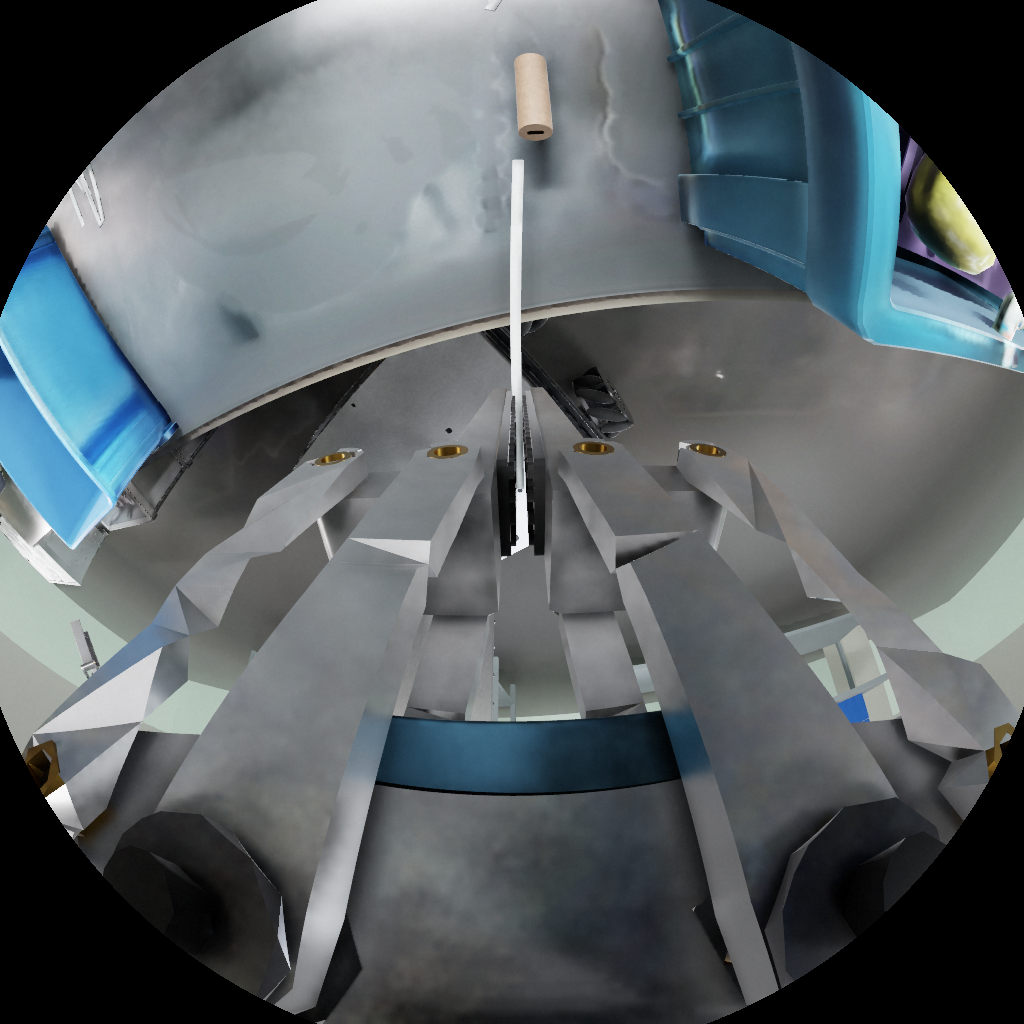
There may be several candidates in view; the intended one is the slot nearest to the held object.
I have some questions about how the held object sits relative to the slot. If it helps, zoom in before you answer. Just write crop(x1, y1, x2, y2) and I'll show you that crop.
crop(430, 90, 570, 230)
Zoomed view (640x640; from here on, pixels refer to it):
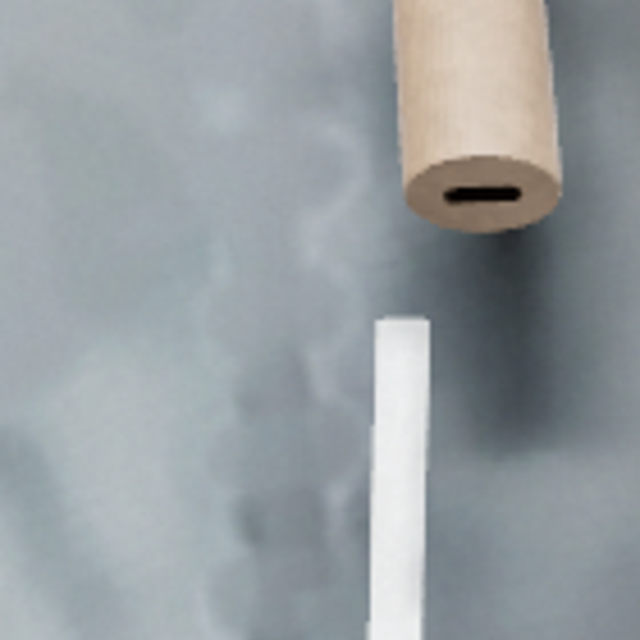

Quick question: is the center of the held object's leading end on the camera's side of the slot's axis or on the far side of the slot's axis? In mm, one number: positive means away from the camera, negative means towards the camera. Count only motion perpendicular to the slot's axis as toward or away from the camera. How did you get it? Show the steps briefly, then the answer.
Leading end at [403, 320], slot at [482, 194]
Gap along the axis ≈ 8.4 mm
Pushed straight in, it lands at [398, 229]
Its miss has a component of 32.5 px away from the camera
Scale that way ≈ 7.41 px/mm
Offset = 32.5 / 7.41 = 4.4 mm
Answer: 4.4

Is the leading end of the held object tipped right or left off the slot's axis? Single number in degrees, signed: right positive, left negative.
2

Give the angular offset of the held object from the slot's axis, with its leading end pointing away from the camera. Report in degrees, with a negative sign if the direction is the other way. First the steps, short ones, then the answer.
If it were straight, the held object would be seen about 58° from end-on
It's seen about 74° from end-on
Its back end leans 74 - 58 = 16° away from the camera, so its leading end points towards the camera
Answer: -16

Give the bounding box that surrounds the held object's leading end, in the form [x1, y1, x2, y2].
[376, 317, 430, 322]

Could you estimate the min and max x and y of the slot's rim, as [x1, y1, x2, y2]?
[443, 185, 522, 203]

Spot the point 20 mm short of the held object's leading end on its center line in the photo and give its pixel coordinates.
[406, 582]

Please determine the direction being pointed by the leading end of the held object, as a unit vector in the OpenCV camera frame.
[-0.01, -0.79, -0.61]

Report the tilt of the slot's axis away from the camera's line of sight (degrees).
54°

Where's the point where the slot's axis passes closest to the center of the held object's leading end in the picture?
[488, 286]

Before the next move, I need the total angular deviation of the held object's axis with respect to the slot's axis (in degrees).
16°

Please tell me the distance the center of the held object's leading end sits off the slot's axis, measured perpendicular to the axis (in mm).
7.1 mm
